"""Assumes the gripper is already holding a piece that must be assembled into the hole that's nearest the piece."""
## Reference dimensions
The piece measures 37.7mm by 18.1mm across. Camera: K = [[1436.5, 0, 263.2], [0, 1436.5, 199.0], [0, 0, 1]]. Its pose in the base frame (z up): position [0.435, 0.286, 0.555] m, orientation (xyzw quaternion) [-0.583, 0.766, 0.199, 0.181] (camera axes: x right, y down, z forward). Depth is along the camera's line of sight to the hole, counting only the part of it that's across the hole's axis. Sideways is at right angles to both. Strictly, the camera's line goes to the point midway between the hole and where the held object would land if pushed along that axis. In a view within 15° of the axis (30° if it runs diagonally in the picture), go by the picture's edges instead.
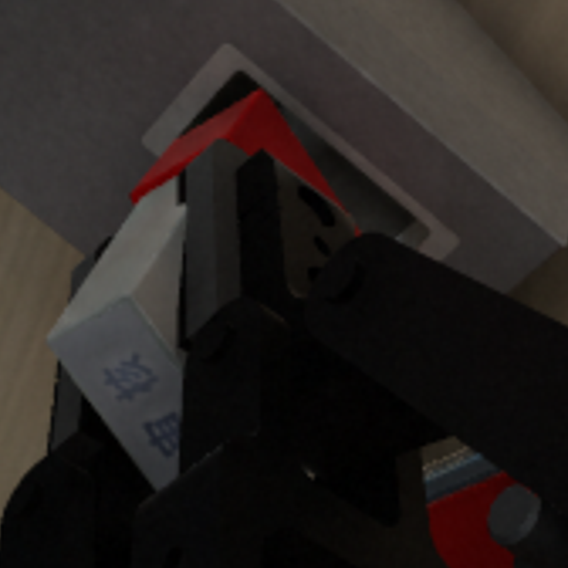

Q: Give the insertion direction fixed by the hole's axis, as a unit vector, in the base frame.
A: [0.43, 0.09, -0.90]
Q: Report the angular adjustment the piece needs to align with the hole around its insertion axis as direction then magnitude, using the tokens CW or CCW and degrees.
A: CCW 16
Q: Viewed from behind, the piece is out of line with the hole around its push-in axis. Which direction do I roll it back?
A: Counterclockwise
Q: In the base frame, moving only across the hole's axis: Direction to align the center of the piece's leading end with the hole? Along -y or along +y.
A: -y
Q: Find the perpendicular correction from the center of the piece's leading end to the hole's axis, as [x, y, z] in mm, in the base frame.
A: [1.0, -1.7, 0.3]
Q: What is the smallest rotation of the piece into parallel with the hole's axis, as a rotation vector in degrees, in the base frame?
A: [-5, -5, -3]
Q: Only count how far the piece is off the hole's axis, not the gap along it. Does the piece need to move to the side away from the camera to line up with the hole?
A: No
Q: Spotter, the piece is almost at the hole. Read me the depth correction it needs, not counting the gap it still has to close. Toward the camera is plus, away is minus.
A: +2 mm
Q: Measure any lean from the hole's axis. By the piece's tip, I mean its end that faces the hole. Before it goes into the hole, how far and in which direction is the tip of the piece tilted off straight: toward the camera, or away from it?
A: 8° away from the camera
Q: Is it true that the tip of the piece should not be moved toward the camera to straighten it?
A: No
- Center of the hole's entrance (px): [298, 190]
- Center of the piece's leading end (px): [283, 214]
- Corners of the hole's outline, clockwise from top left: [239, 67], [433, 232], [353, 305], [166, 149]
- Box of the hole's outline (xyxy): [166, 67, 433, 305]
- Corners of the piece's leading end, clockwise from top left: [169, 143], [262, 86], [397, 285], [303, 334]
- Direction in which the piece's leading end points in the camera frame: [0.22, -0.37, 0.90]
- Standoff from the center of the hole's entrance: 5 mm
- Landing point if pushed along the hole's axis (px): [292, 198]
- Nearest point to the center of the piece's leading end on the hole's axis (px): [290, 205]
